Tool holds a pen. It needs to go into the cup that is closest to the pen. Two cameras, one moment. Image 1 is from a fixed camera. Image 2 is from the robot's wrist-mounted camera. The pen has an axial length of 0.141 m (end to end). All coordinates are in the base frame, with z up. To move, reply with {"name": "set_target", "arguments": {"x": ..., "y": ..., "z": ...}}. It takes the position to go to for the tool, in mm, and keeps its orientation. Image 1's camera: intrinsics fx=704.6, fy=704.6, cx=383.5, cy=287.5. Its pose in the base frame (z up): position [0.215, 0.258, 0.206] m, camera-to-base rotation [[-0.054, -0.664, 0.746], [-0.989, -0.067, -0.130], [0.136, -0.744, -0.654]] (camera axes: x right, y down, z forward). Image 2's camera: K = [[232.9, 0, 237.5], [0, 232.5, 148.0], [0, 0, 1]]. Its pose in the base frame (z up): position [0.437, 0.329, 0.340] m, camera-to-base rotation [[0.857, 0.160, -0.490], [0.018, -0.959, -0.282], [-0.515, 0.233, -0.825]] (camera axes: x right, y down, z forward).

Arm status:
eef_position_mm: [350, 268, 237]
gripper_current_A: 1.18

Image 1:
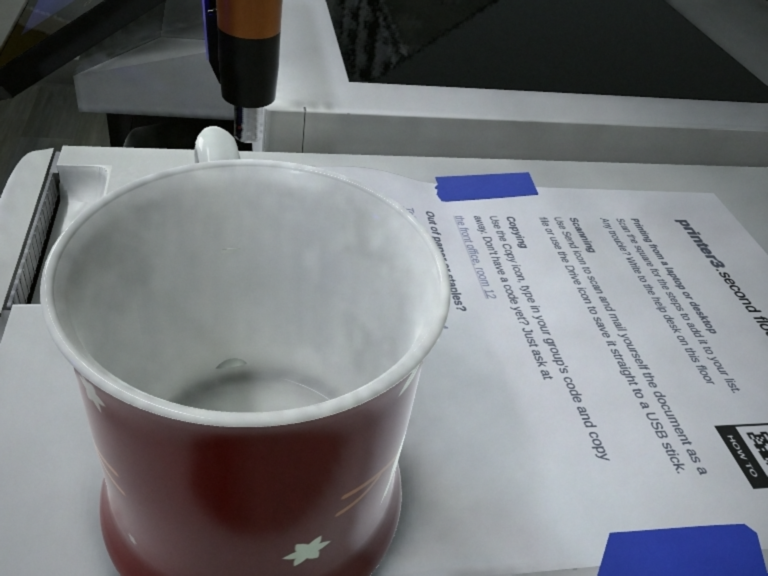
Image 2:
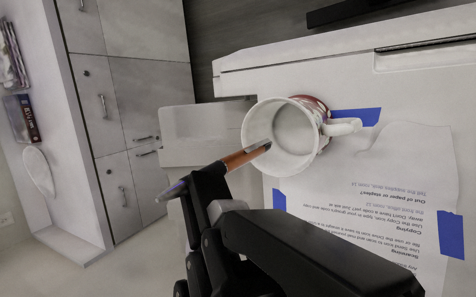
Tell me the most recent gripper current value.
1.18 A
